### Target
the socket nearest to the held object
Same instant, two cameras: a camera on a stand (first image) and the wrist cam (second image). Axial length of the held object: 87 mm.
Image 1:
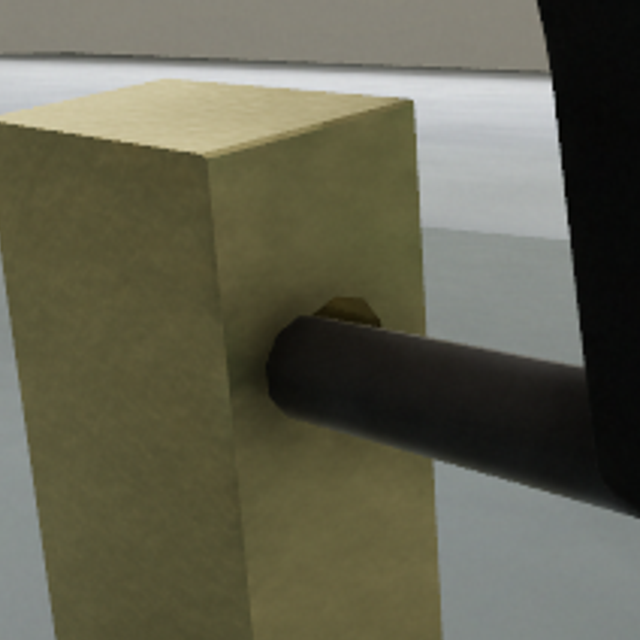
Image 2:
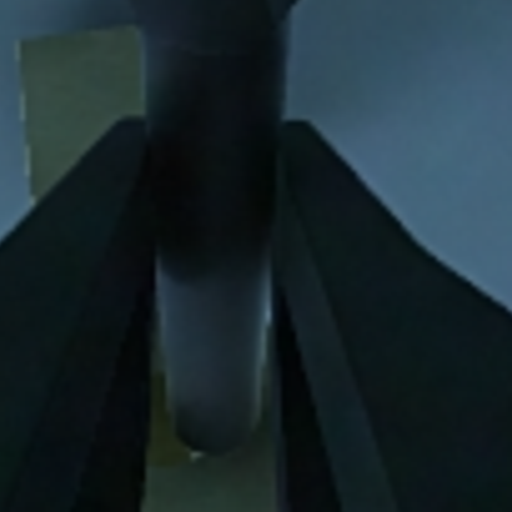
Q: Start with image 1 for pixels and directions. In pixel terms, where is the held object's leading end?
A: (305, 367)
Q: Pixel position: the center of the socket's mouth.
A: (339, 354)
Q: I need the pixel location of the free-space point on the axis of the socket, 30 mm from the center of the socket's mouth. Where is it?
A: (575, 430)
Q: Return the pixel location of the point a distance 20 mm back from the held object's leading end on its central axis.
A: (455, 402)
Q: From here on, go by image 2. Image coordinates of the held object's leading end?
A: (213, 413)
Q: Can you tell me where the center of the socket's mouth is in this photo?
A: (163, 419)
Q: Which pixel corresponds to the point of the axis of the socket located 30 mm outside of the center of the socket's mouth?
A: (157, 290)
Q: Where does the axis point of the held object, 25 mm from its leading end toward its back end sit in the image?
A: (212, 321)
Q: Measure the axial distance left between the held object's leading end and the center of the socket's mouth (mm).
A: 1.4
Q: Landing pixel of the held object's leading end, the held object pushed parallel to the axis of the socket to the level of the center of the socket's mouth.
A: (213, 418)
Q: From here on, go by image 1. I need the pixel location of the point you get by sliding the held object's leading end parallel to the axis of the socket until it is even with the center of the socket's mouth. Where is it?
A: (296, 363)
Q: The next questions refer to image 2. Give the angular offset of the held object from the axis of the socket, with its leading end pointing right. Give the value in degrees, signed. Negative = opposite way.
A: 0.9
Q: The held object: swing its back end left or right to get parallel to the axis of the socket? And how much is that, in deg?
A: 0.9 degrees right
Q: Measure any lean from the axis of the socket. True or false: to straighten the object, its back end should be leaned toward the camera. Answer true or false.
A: false
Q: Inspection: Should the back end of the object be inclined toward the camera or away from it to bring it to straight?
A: The back end should be inclined 4.0° away from the camera.
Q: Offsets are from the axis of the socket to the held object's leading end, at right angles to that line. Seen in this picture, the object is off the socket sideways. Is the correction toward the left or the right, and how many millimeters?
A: Toward the left, 6.1 mm
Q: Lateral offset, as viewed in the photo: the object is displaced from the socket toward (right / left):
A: Right
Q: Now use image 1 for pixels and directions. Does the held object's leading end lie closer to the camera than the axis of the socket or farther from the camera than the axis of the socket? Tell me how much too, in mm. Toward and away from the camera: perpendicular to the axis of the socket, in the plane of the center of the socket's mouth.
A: 5.6 mm closer
